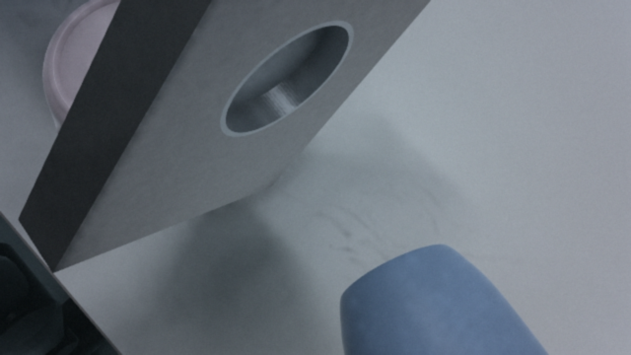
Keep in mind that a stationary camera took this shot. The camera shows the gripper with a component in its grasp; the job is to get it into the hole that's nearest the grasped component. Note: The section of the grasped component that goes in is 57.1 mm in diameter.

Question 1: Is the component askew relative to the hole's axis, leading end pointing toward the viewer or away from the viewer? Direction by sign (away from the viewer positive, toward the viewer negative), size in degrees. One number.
14

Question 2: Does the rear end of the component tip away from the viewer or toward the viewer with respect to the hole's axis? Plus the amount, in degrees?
14° toward

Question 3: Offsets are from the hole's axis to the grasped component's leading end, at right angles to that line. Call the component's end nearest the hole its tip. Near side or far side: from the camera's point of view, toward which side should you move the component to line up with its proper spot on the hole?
Near side

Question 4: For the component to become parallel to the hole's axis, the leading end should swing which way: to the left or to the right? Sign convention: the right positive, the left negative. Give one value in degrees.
-11

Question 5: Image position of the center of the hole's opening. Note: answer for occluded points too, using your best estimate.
(288, 82)

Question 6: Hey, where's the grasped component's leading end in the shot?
(395, 275)

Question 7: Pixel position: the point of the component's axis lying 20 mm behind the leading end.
(419, 323)

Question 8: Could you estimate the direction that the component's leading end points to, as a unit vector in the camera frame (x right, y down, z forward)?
[-0.39, -0.81, 0.43]

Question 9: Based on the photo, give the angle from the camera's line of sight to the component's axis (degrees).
76

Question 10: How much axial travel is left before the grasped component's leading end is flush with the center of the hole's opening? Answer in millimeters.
86 mm

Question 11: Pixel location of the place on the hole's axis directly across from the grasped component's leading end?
(426, 250)

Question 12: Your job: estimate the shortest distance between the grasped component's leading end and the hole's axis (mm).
15
